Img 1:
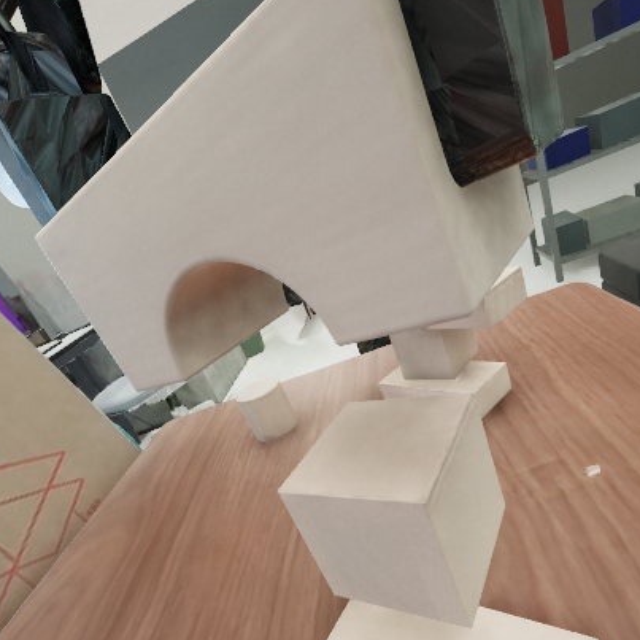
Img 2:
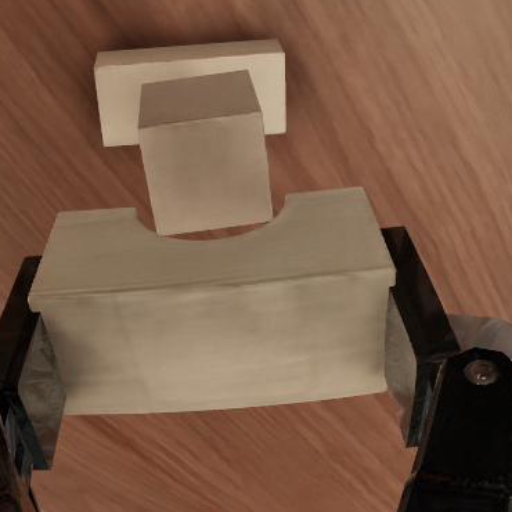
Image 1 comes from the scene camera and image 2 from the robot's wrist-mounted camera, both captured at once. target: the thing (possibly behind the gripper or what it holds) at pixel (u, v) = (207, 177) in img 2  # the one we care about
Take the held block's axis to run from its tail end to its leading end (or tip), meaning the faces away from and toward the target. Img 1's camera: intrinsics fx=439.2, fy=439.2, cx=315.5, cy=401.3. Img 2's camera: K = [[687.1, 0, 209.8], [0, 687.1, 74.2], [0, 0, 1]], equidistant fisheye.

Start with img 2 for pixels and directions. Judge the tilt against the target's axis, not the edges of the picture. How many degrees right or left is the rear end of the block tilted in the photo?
3.2° left.
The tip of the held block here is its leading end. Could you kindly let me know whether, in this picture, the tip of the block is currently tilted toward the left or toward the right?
The tip is tilted toward the right.
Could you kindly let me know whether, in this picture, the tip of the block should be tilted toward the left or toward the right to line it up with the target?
The tip should be tilted toward the left.
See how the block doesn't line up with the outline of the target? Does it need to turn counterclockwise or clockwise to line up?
counterclockwise
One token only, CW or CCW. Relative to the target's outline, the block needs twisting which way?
CCW
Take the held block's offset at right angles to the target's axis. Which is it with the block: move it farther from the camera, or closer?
Move it closer to the camera, 5.1 mm.
